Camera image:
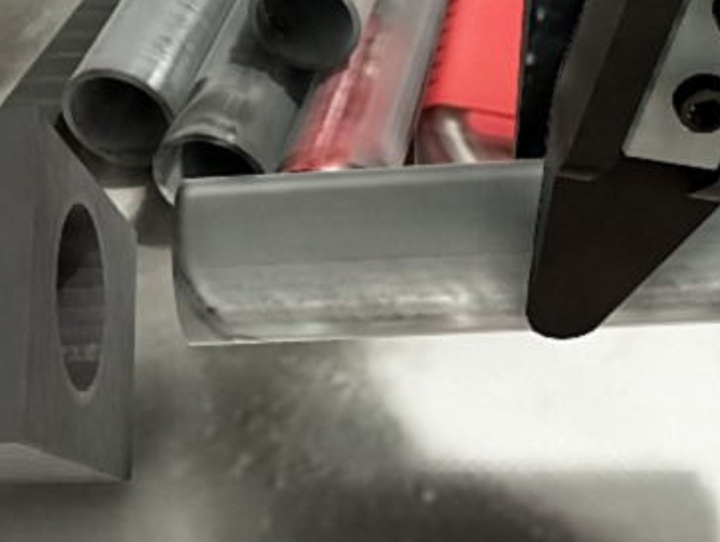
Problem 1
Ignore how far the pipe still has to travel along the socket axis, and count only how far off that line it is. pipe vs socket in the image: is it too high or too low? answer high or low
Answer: high
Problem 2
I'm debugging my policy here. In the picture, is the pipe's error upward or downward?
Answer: Upward
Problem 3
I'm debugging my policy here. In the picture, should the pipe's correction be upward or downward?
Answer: Downward
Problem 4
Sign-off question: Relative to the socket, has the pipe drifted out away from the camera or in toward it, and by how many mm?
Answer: In toward the camera, 4.7 mm
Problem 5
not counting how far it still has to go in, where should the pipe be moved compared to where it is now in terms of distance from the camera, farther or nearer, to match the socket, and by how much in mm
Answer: farther, 4.7 mm
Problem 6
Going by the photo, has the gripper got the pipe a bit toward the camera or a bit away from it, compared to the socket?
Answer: A bit toward the camera, 4.7 mm.
